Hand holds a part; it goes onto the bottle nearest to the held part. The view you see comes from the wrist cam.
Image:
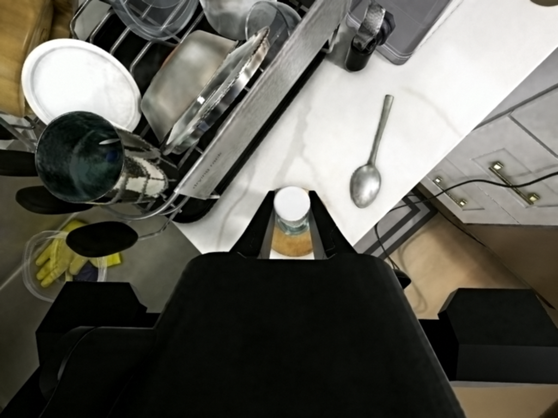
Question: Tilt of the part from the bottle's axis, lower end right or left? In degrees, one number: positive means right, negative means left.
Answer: 0
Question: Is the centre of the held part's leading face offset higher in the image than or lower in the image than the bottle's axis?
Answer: higher
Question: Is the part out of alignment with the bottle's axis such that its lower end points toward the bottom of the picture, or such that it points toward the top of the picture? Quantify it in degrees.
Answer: down, 7°
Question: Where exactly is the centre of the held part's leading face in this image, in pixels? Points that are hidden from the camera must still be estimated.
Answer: (292, 208)
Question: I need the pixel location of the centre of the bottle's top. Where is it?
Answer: (293, 216)
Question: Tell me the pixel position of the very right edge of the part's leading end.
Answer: (308, 208)
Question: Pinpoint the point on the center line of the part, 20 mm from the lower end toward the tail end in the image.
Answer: (291, 203)
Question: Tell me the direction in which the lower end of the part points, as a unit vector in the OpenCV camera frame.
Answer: [0.07, 0.17, 0.98]
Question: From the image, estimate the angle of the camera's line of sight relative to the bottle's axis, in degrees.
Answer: 1°
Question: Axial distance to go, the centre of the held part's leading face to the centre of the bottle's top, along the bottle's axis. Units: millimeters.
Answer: Unclear from nearly end-on: roughly 14 to 33 mm. A look from the side would help.
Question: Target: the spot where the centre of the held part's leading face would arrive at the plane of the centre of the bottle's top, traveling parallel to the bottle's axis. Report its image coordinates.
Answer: (292, 209)
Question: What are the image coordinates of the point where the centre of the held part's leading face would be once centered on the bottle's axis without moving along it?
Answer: (293, 215)
